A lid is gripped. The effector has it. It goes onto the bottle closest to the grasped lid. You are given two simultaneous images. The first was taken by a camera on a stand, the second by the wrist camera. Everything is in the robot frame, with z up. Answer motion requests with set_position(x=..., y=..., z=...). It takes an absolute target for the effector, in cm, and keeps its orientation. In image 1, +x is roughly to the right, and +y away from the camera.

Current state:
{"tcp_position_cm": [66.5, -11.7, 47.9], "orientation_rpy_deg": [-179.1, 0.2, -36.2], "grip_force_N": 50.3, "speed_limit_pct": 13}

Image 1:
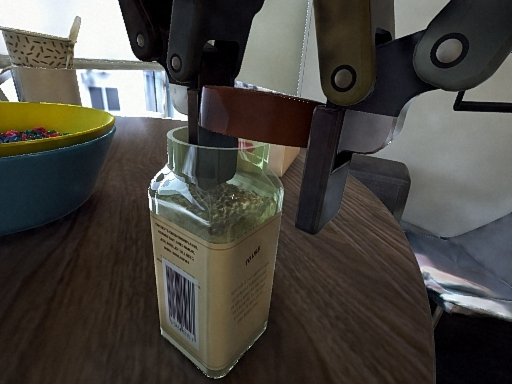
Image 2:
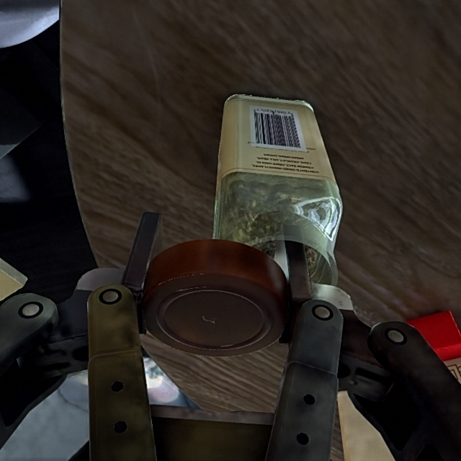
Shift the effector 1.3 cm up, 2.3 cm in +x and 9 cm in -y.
set_position(x=68.8, y=-20.7, z=49.2)

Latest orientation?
[-179.1, 0.2, -36.2]
